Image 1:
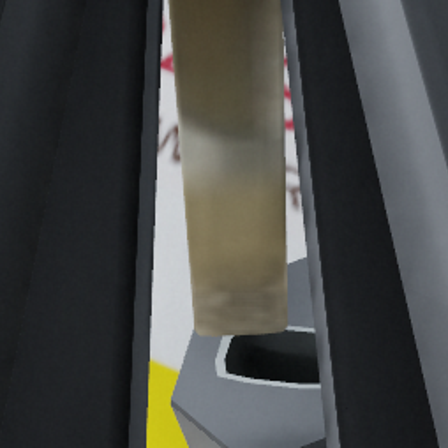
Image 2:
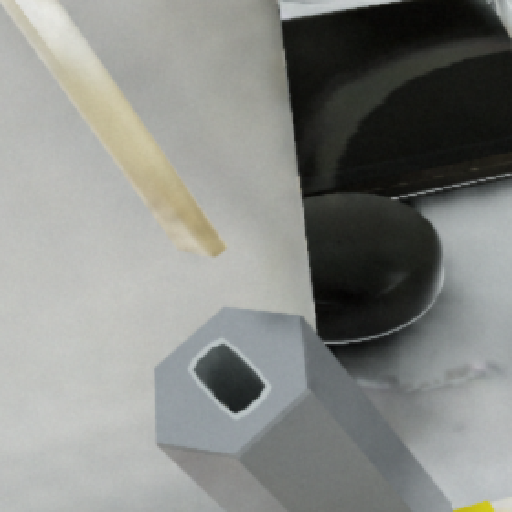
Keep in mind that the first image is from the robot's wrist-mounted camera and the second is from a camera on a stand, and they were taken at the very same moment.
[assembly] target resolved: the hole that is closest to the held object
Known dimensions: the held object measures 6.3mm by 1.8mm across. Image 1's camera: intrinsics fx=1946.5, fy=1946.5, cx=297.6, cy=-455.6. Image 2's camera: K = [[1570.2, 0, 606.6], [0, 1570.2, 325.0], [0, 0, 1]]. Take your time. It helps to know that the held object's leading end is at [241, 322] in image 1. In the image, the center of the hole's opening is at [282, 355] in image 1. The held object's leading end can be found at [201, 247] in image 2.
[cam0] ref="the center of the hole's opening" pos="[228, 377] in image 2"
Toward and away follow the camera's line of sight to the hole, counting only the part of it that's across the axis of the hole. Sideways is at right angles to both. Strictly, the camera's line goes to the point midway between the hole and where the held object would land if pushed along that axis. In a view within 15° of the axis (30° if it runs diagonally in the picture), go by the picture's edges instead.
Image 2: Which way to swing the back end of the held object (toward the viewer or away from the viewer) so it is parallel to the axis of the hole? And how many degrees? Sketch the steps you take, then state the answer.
If it were straight, the held object would be seen about 49° from end-on
It's seen about 63° from end-on
Its back end leans 63 - 49 = 14° away from the viewer, so its leading end points toward the viewer
So: 14 degrees toward
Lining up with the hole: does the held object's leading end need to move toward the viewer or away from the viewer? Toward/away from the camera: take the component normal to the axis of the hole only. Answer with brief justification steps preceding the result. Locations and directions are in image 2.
Image 2: leading end at [201, 247], hole at [228, 377]
Image 1: leading end at [241, 322], hole at [282, 355]
Let g be the gap along the axis, d the offset away from image 2's camera, and s the offset to the right in image 2
s ≈ 5.8 mm
In image 2 it looks 10.1 mm out along the axis: 0.7 g + 0.71 d - 0.02 s = 10.1
In image 1 it looks 3.0 mm out along the axis: 0.6 g - 0.47 d - 0.65 s = 3.0
Solving: g = 12.7 mm, d = 1.8 mm
So: toward
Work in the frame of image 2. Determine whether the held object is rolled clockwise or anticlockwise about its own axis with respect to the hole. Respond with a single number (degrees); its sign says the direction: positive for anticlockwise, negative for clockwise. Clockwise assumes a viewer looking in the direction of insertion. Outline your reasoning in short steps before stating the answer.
Across its leading end, its midline runs from [195, 253] to [208, 240]
Matched to the hole, that would run from [193, 253] to [210, 241]
So it's rolled about 17° anticlockwise
So: 17
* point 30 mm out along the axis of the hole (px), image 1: [181, 79]
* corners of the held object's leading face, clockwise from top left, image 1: [194, 311], [287, 307], [288, 333], [194, 337]
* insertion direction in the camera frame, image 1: [0.22, 0.82, 0.52]
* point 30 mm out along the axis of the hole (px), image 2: [44, 175]
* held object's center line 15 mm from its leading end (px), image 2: [106, 111]
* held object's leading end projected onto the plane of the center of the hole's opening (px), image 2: [268, 326]
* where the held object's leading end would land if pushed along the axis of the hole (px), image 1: [282, 431]
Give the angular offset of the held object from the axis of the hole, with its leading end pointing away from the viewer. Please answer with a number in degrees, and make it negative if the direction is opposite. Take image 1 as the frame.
12
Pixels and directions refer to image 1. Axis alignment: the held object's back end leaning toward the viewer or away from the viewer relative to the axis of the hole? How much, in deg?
12 degrees toward
